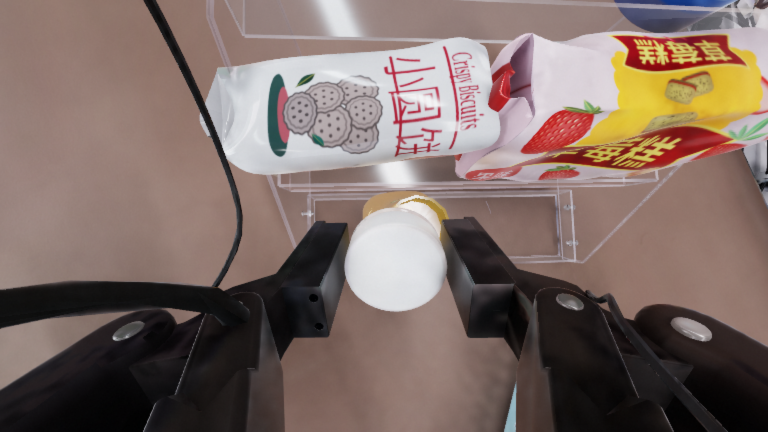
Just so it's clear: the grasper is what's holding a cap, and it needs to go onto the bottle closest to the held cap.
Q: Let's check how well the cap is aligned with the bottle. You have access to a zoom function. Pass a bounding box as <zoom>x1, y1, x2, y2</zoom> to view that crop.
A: <zoom>250, 150, 480, 380</zoom>
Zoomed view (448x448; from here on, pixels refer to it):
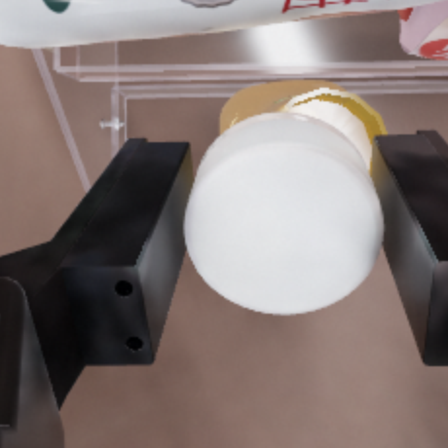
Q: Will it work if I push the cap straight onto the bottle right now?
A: No. Tilt the cap's tail end 5° right and 24° toward the top of the picture, pivoting on its leading end. Move the cap 13.3 mm right and 9.6 mm toward the top of the picture. Then guide it straight on.
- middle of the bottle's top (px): [328, 152]
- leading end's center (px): [282, 194]
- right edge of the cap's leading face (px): [370, 197]
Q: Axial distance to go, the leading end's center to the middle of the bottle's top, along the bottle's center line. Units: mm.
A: Unclear from nearly end-on: about 9 to 22 mm. A look from the side would settle it.
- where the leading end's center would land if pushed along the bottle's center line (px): [276, 190]
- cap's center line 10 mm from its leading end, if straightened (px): [287, 198]
